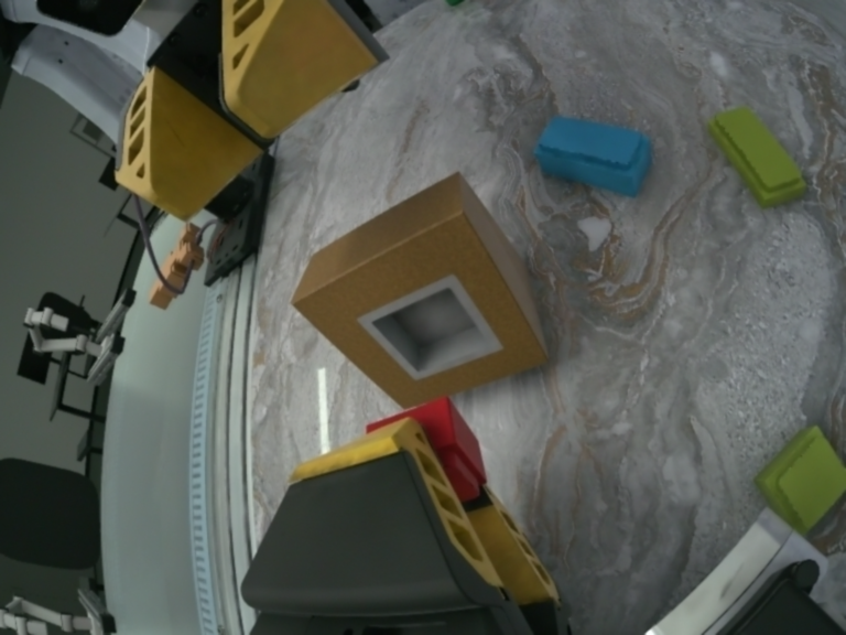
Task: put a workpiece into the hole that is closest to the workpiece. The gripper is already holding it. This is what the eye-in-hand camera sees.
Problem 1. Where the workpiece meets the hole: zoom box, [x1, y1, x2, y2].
[250, 230, 540, 520]
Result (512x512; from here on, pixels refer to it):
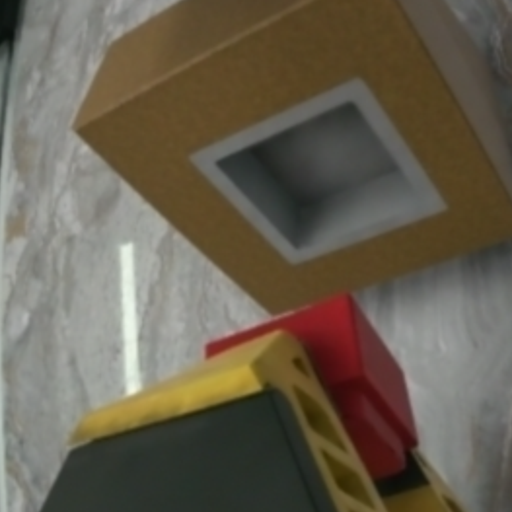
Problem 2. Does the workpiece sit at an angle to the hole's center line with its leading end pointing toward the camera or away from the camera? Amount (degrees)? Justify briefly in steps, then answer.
Leading end at [308, 360]
10 mm back along its center line: [313, 400]
If it were straight, that would be at [306, 403]
The difference has a component of 2.4 px toward the camera
At about 2.2 px/mm, that's 2.4 / 2.2 = 1.1 mm
Its tail end leans asin(1.1 / 10) = 6° that way, so its leading end points away from the camera
Final answer: Away, 6°
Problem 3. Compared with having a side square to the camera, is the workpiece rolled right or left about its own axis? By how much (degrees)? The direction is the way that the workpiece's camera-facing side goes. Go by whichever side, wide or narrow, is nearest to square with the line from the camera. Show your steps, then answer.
Across its leading end, its midline runs from [242, 382] to [379, 335]
Square to the camera, that would run from [232, 367] to [384, 351]
So it's rolled about 22° left
Final answer: Left, 22°
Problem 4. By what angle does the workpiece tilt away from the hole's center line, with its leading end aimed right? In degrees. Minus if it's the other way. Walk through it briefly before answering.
Leading end at [308, 360]
10 mm back along its center line: [313, 400]
If it were straight, that would be at [306, 403]
The difference has a component of 6.4 px right
At about 5.05 px/mm, that's 6.4 / 5.05 = 1.3 mm
Its tail end leans asin(1.3 / 10) = 7° that way, so its leading end points left
Final answer: -7
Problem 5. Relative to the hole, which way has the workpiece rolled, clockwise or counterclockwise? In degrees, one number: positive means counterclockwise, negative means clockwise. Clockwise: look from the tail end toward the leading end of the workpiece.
-6
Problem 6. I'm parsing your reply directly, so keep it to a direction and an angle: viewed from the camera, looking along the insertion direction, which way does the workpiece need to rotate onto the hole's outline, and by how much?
counterclockwise 6°
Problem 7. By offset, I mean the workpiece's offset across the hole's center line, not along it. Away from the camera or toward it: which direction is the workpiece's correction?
Toward the camera.
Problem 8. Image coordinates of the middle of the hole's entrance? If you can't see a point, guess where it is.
[321, 183]
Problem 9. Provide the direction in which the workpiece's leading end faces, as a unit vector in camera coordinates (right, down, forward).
[-0.08, -0.59, 0.81]
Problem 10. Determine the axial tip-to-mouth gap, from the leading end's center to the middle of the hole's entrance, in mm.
37.7 mm
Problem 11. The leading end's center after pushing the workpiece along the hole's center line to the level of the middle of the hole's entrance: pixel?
[315, 225]
